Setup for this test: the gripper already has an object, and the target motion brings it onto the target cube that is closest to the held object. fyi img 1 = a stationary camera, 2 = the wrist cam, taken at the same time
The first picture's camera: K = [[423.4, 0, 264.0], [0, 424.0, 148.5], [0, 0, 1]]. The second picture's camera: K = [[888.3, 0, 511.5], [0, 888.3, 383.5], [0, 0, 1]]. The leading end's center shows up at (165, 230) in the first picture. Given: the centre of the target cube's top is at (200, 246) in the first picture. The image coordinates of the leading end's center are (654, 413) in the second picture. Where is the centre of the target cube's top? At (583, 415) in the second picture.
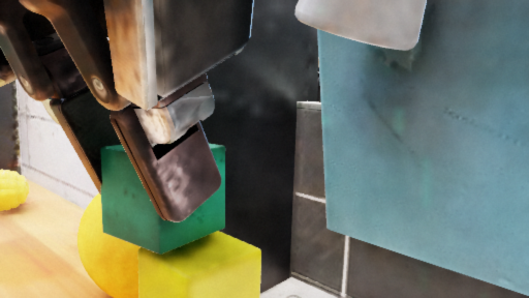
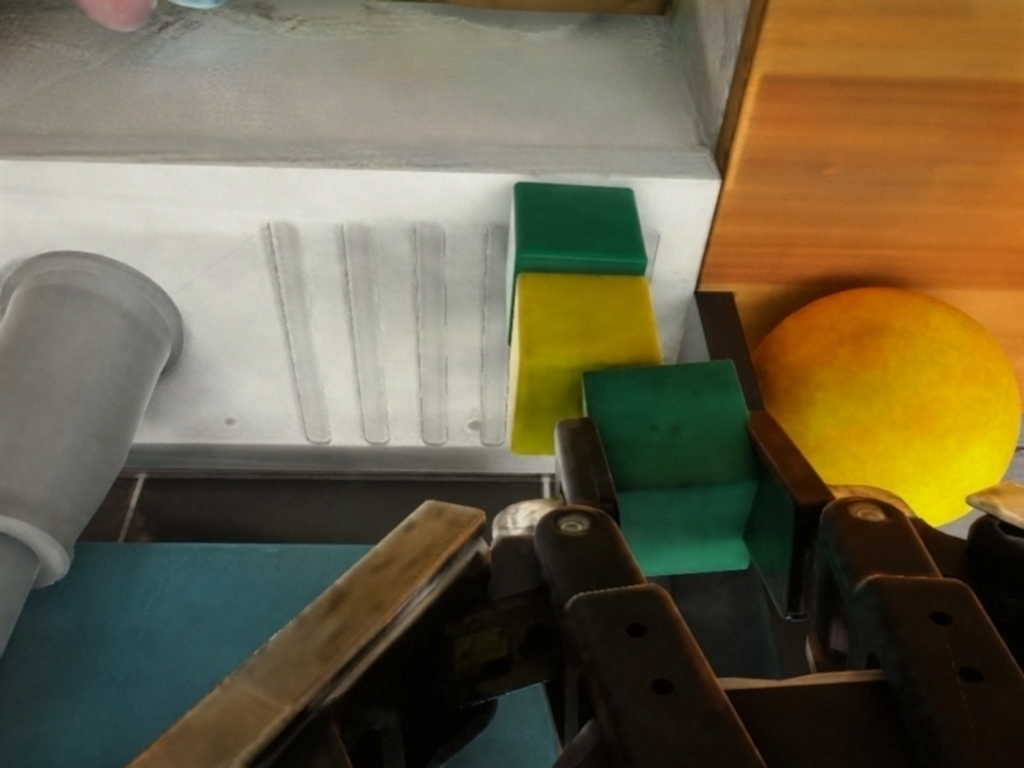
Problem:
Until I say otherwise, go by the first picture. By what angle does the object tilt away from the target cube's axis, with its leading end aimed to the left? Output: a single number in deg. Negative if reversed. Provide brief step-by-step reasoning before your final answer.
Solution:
Leading end at (165, 230)
10 mm back along its center line: (164, 202)
If it were straight, that would be at (165, 202)
The difference has a component of 0.4 px to the left
At about 3.04 px/mm, that's 0.4 / 3.04 = 0.1 mm
Its back end leans asin(0.1 / 10) = 1° that way, so its leading end points to the right
Answer: -1

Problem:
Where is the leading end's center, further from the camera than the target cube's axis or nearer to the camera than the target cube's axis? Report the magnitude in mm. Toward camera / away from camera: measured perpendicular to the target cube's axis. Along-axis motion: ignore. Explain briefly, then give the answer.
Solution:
The first picture: leading end at (165, 230), target cube at (200, 246)
The second picture: leading end at (654, 413), target cube at (583, 415)
Let g be the gap along the axis, d the offset away from the first picture's camera, and s the offset to the right in the first picture
s ≈ -11.5 mm
In the first picture it looks 5.7 mm out along the axis: 0.92 g + 0.4 d + 0.02 s = 5.7
In the second picture it looks 14.4 mm across the axis (right is positive): 0.7 d - 0.72 s = 14.4
Solving: g = 2.6 mm, d = 8.7 mm
Answer: Further, 8.7 mm

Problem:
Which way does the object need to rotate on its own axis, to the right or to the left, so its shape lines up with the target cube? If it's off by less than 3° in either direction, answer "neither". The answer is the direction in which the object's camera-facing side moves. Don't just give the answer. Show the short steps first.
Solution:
Across its leading end, its midline runs from (129, 243) to (196, 219)
Matched to the target cube, that would run from (125, 242) to (199, 220)
So it's rolled about 8° to the right
Answer: Left
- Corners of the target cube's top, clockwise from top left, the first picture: (136, 245), (207, 224), (263, 247), (190, 276)
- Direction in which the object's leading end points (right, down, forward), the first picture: [-0.02, 0.99, 0.17]
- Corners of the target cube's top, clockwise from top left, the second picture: (519, 364), (664, 368), (640, 460), (510, 458)
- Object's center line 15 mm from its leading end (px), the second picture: (665, 471)
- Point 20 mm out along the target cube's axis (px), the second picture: (591, 493)
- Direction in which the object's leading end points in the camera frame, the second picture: [-0.04, -0.73, 0.68]
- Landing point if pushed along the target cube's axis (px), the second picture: (652, 403)
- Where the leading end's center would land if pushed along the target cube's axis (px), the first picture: (165, 237)
